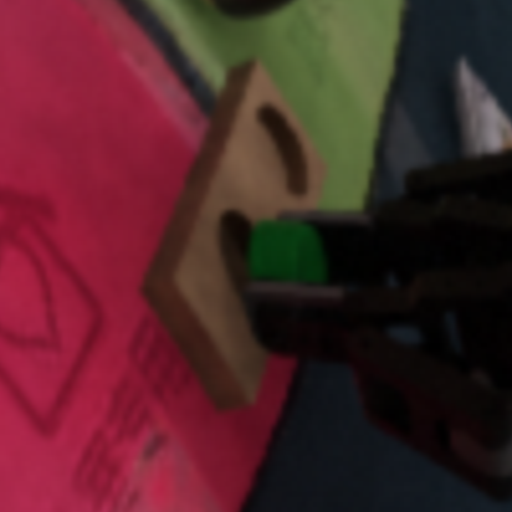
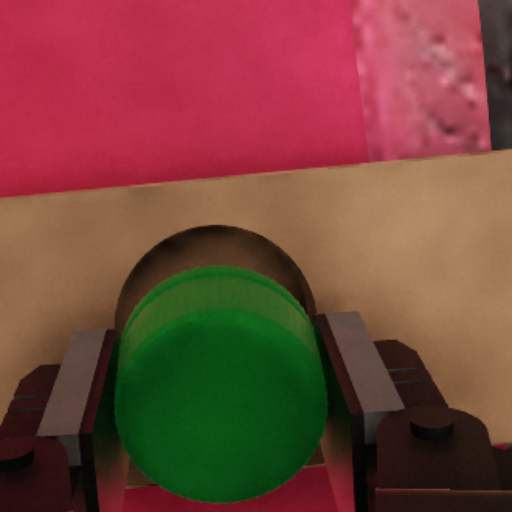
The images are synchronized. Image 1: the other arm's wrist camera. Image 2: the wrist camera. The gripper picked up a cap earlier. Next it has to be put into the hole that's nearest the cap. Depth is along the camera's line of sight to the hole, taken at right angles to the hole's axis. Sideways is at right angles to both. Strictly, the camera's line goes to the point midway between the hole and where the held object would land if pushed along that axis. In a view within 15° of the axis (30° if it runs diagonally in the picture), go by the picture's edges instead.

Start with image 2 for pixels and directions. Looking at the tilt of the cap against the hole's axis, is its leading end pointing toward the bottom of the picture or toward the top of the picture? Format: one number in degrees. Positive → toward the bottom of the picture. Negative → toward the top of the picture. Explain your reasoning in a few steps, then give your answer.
Leading end at (218, 356)
10 mm back along its center line: (220, 387)
If it were straight, that would be at (223, 366)
The difference has a component of 22.0 px toward the bottom of the picture
At about 7.02 px/mm, that's 22.0 / 7.02 = 3.1 mm
Its rear end leans asin(3.1 / 10) = 18° that way, so its leading end points toward the top of the picture
Final answer: -18

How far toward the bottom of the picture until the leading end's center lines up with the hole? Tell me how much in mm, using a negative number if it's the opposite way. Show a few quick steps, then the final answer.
Leading end at (218, 356), hole at (216, 327)
Gap along the axis ≈ 5.4 mm
Pushed straight in, it lands at (216, 351)
Its miss has a component of 24.0 px toward the bottom of the picture
Scale that way ≈ 6.33 px/mm
Offset = 24.0 / 6.33 = 3.8 mm
Final answer: -3.8
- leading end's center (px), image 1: (265, 267)
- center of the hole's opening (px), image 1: (247, 260)
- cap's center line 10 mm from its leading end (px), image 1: (292, 271)
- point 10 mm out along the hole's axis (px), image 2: (221, 335)
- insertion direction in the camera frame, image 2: [-0.07, 0.07, 1.00]
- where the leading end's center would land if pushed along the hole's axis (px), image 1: (252, 271)

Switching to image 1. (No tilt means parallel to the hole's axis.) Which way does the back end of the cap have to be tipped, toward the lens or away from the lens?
Toward the lens

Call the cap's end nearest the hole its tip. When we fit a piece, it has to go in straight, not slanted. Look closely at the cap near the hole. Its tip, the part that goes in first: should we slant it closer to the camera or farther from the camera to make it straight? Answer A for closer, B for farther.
B
